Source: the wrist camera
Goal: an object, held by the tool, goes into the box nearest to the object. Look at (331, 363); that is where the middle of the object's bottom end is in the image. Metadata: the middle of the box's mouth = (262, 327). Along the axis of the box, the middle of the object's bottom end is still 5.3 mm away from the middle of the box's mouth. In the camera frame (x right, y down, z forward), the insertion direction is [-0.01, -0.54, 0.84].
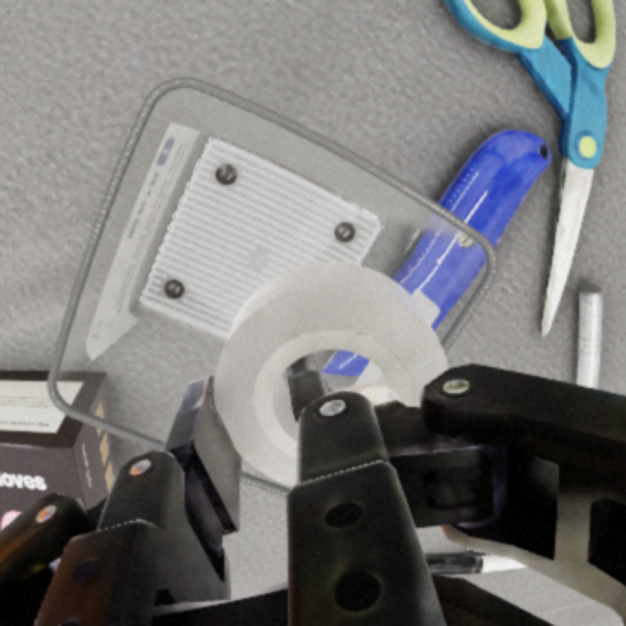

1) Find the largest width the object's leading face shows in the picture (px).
208

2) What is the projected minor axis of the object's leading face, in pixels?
185

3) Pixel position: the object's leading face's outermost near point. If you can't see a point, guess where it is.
(311, 262)

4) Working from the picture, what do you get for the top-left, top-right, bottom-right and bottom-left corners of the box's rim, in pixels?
(164, 75), (502, 258), (327, 507), (47, 403)

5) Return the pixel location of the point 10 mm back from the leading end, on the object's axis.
(332, 383)

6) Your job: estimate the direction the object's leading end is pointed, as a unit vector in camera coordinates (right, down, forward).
[0.11, -0.56, 0.82]

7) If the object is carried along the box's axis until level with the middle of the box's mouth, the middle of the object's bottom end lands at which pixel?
(328, 355)

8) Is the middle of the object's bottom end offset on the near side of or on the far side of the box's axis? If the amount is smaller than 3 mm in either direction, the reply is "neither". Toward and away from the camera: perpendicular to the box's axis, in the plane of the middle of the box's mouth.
Far side

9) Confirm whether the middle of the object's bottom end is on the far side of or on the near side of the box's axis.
Far side

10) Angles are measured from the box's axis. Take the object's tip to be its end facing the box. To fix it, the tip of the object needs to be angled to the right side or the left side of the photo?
It needs to be angled to the left side.

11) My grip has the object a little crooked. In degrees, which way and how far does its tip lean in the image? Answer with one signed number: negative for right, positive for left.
-7°
